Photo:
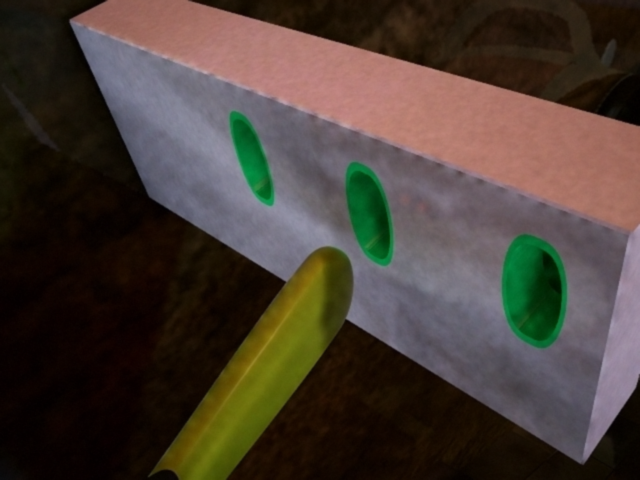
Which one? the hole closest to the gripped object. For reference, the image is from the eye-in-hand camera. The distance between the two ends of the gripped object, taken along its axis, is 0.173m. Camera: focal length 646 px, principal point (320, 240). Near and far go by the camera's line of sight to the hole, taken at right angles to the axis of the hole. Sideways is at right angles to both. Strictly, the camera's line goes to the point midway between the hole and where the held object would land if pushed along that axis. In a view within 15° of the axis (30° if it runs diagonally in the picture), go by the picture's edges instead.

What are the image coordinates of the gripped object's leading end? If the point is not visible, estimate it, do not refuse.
(346, 264)
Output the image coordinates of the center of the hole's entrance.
(369, 217)
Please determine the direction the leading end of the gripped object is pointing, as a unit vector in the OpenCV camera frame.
[0.52, -0.64, 0.57]
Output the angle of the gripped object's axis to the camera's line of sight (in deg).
56 deg
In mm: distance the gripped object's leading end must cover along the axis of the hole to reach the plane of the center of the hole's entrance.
9.1 mm
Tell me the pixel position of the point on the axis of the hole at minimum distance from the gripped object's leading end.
(342, 240)
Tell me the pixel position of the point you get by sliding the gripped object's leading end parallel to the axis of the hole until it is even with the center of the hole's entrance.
(372, 240)
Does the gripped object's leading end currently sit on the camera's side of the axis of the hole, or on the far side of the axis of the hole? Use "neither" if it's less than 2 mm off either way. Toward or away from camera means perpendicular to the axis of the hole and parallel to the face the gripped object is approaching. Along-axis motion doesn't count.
Far side
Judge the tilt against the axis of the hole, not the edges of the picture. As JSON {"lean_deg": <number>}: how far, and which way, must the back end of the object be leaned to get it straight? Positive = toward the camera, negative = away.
{"lean_deg": -8}
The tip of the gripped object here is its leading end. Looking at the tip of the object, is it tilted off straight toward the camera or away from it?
Away
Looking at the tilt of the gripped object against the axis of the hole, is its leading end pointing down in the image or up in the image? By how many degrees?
Up, 9 deg
